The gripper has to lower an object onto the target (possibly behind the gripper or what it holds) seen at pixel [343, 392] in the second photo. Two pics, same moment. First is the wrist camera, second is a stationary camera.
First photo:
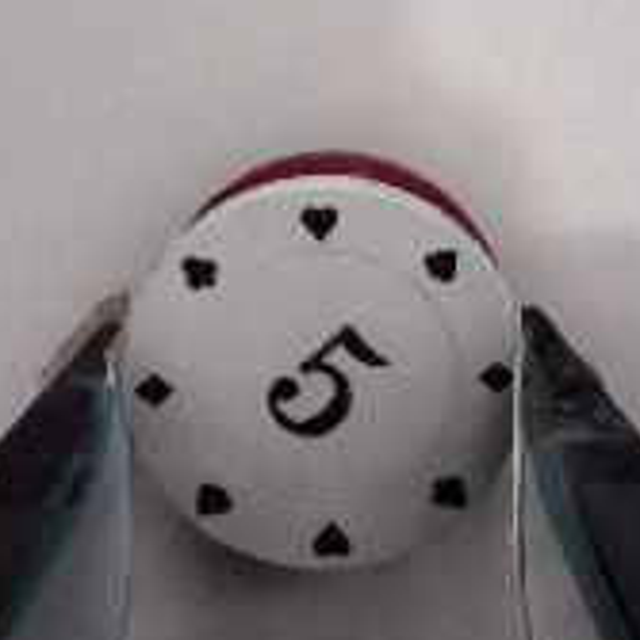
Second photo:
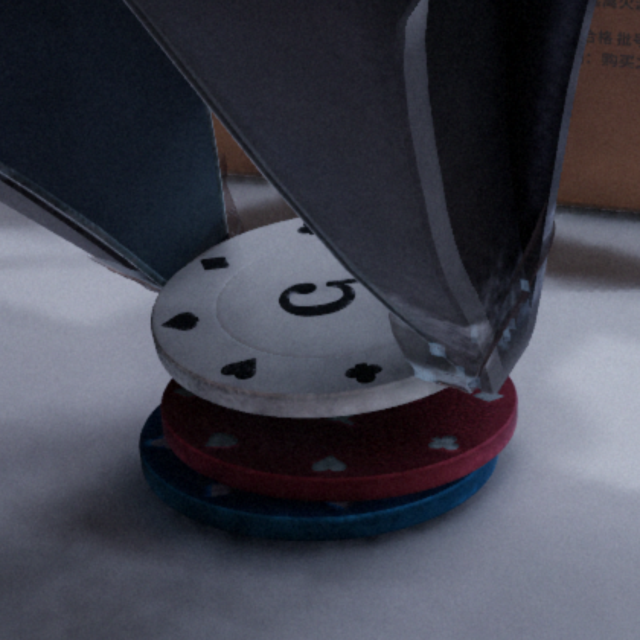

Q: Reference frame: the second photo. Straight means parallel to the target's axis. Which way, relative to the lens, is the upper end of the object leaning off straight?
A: Toward the lens
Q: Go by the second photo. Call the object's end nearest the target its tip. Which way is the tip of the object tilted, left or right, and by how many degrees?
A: Right, 6.0 degrees
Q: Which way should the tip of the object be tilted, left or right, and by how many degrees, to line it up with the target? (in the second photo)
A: Left, 6.0 degrees
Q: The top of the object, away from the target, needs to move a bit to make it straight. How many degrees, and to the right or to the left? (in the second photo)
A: 6.0° to the right
